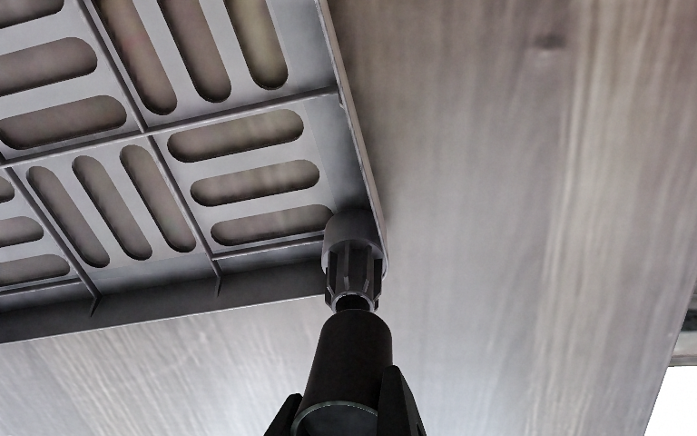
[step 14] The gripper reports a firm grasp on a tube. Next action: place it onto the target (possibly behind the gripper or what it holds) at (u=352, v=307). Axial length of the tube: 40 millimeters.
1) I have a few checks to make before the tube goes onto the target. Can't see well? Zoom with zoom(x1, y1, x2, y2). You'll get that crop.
zoom(240, 236, 440, 436)
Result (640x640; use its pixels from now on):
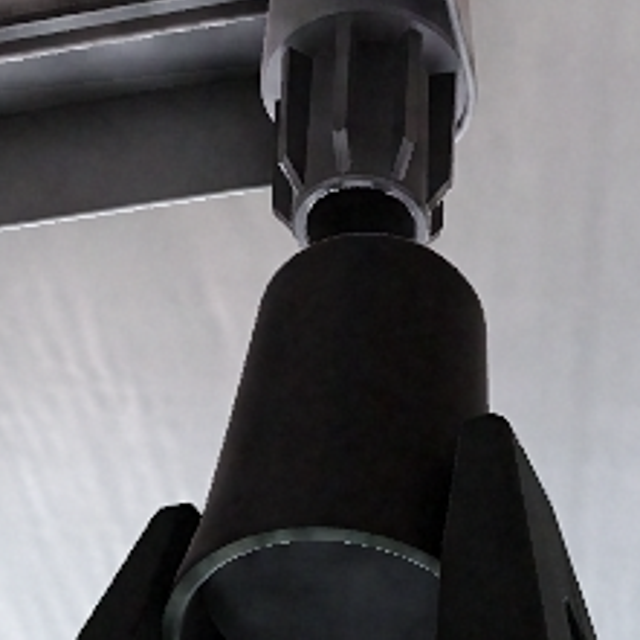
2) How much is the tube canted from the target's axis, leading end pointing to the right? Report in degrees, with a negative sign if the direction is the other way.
3
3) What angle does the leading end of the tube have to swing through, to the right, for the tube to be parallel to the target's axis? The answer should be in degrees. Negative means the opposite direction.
-3
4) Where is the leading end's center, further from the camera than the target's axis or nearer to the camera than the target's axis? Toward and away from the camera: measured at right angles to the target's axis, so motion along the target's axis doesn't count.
Further
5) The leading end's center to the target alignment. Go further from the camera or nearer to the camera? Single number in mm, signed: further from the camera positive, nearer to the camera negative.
-3.9
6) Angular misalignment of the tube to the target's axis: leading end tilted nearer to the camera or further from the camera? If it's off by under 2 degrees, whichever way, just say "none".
Further
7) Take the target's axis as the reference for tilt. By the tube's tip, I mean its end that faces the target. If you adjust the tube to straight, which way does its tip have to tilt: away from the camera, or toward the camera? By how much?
Toward the camera, 7 degrees
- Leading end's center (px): (373, 317)
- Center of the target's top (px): (358, 228)
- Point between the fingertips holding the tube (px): (350, 499)
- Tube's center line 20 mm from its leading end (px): (355, 466)
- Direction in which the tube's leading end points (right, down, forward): [0.09, -0.47, 0.88]
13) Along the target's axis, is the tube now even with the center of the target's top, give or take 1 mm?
No
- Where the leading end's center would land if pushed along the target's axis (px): (375, 257)
